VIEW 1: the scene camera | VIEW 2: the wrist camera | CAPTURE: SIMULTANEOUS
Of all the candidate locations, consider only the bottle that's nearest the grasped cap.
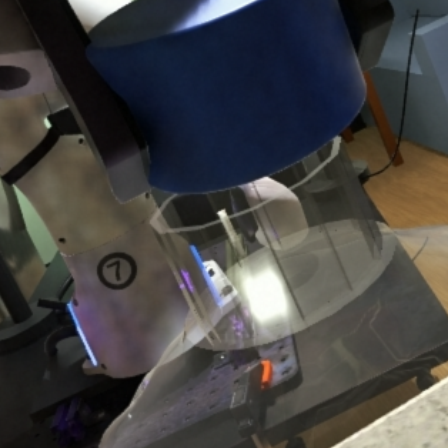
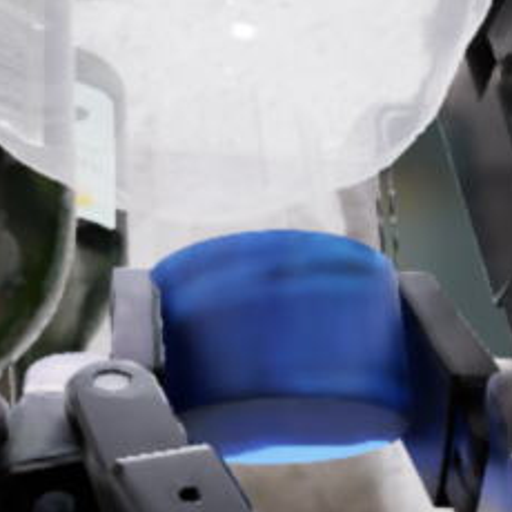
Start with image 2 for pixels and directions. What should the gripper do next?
Swing the grasped cap's rear end 4° to the right and 10° nearer to the camera, pivoting on its leading end. Shift the grasped cap 5 mm to the left. Then guide it straight on.
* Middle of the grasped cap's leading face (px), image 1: (256, 128)
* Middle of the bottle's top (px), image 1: (246, 178)
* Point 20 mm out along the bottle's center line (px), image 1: (200, 75)
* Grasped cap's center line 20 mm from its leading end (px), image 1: (213, 26)
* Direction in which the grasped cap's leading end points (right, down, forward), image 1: [0.32, 0.87, 0.37]
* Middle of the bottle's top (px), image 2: (231, 249)
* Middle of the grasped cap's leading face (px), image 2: (267, 281)
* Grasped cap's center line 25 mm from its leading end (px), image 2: (276, 426)
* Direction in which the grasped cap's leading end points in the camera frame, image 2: [0.00, -0.90, 0.43]
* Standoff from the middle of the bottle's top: 7 mm
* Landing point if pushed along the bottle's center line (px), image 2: (263, 246)
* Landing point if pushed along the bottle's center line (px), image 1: (272, 164)
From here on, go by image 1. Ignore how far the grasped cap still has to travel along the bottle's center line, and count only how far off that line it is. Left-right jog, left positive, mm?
5 mm
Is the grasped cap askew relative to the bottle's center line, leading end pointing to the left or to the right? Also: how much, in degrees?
0°
